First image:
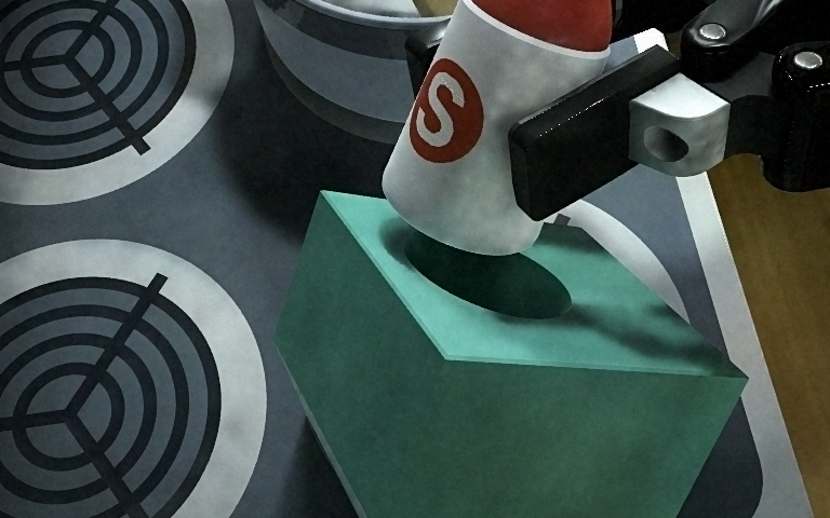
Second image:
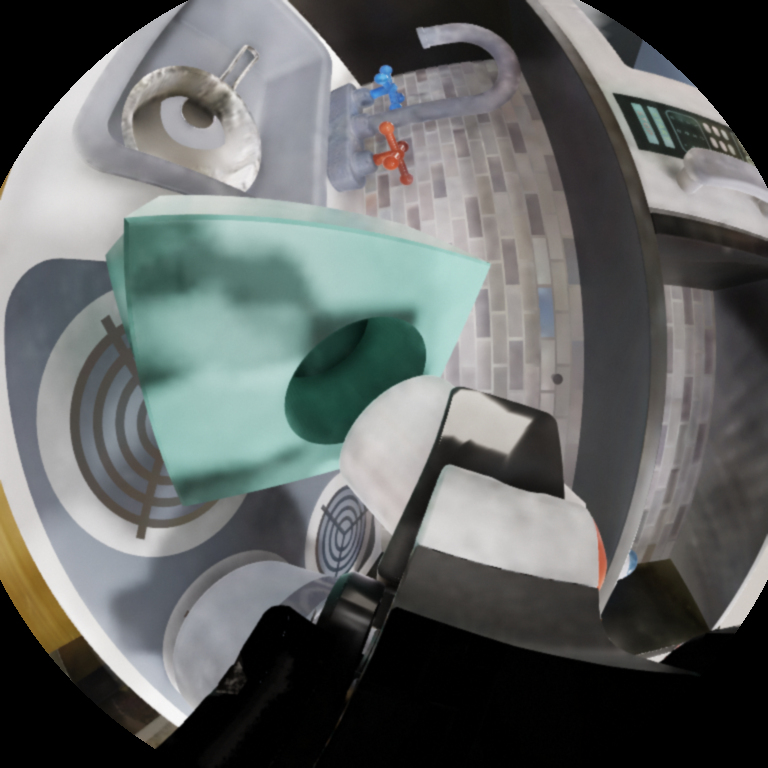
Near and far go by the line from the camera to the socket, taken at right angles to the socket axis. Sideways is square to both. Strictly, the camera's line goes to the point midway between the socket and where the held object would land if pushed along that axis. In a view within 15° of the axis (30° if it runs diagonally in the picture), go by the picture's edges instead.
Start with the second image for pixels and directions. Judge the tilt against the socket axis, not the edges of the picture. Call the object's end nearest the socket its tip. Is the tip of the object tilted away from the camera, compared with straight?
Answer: Yes
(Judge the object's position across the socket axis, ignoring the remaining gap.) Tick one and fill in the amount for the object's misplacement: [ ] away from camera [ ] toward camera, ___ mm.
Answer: Away from camera, 11 mm
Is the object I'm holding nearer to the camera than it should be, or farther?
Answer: It's farther than it should be.
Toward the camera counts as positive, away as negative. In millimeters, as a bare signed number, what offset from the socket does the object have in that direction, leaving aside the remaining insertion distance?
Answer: -11
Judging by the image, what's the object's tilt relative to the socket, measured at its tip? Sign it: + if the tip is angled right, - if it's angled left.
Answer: -6°
